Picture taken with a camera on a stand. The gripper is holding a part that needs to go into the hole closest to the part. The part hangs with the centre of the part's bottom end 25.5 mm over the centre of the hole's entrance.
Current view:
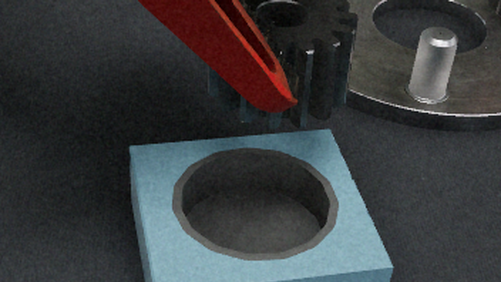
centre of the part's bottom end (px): [277, 87]
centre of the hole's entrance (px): [255, 200]
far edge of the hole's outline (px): [260, 153]
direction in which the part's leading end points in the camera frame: [-0.05, 0.74, 0.67]
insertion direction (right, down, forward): [-0.06, 0.73, 0.68]
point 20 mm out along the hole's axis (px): [260, 148]
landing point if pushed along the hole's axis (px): [270, 153]
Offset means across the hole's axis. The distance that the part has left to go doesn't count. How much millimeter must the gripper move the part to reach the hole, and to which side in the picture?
3 mm to the left
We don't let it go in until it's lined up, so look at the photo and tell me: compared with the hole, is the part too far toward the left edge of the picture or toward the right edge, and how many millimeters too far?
Toward the right edge, 3 mm
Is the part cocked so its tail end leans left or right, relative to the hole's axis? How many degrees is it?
left, 1 degree
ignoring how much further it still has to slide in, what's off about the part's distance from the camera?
it's too far
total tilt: 1 degree
